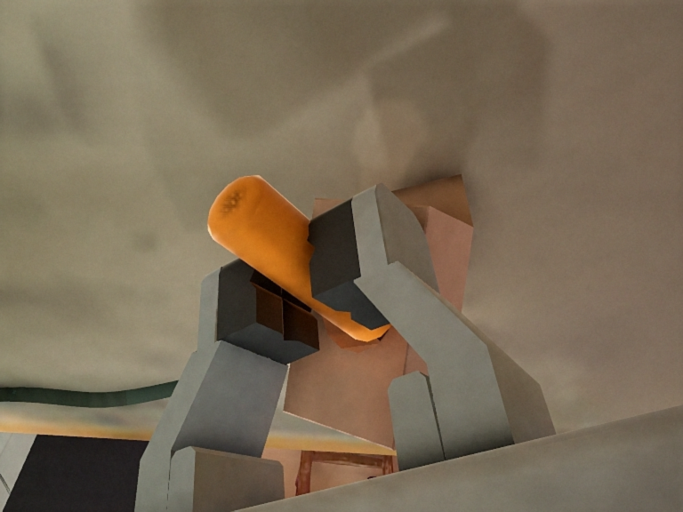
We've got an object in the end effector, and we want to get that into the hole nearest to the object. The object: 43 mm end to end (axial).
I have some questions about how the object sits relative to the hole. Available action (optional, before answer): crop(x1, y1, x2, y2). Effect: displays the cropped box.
crop(220, 210, 510, 500)
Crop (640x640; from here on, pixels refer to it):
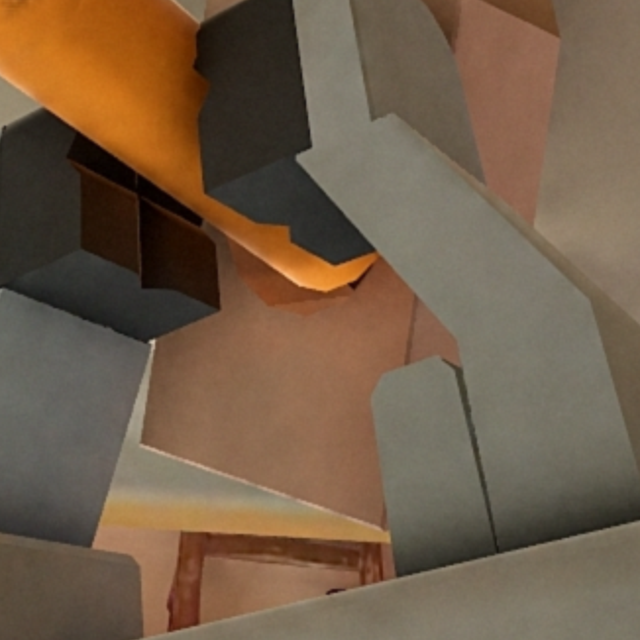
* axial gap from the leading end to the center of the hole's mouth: 3 mm
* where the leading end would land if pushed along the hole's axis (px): [354, 234]
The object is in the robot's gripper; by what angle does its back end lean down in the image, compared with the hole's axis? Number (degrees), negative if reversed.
-26
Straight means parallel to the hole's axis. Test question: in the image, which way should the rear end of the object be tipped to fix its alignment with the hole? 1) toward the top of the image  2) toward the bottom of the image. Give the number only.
2
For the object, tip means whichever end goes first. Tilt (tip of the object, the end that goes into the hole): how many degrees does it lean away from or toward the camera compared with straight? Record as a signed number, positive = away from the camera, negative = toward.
-9°
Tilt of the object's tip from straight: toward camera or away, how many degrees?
Toward, 9°
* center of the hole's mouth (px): [299, 226]
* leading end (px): [343, 235]
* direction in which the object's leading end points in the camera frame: [0.58, 0.50, 0.64]
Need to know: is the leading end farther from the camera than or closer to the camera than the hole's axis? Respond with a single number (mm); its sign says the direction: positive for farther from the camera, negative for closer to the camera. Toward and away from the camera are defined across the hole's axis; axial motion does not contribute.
-6
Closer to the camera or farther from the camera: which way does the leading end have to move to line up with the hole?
farther
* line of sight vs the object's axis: 43°
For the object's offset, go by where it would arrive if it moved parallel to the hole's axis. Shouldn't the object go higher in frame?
Yes
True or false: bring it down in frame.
False
